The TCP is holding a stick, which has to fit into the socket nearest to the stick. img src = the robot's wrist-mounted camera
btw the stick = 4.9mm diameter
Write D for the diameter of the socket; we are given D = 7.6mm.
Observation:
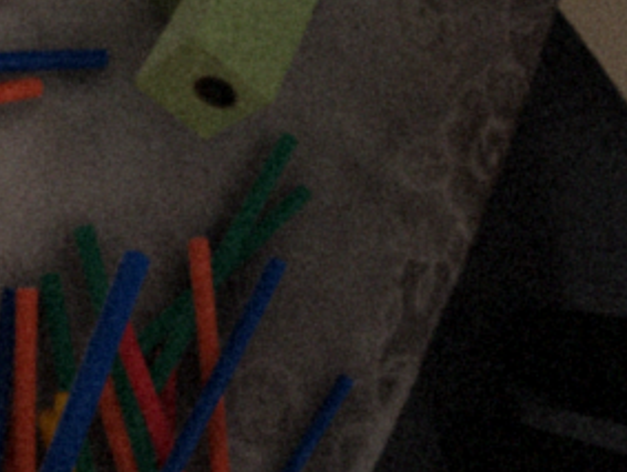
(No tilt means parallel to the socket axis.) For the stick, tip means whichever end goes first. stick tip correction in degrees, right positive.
5
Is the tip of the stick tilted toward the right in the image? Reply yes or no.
no
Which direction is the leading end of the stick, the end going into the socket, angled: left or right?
left
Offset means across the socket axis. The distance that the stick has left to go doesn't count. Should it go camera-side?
Yes.
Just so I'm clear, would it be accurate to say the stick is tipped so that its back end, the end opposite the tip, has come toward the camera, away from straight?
No
